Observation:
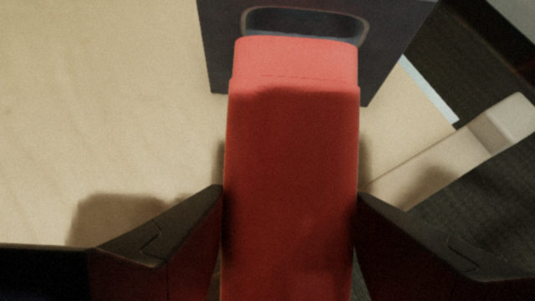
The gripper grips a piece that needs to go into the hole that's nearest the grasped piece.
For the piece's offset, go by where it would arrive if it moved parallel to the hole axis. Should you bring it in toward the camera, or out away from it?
Out away from it
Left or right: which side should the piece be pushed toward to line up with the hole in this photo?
right
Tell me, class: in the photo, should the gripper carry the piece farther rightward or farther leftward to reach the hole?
It should carry it farther rightward.
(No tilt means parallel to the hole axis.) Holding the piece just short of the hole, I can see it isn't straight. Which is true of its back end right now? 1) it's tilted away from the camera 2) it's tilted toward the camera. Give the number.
1
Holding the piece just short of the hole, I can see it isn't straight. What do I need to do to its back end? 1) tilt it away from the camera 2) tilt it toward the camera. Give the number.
2
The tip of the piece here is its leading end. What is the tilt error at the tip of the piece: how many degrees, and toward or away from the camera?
12° toward the camera
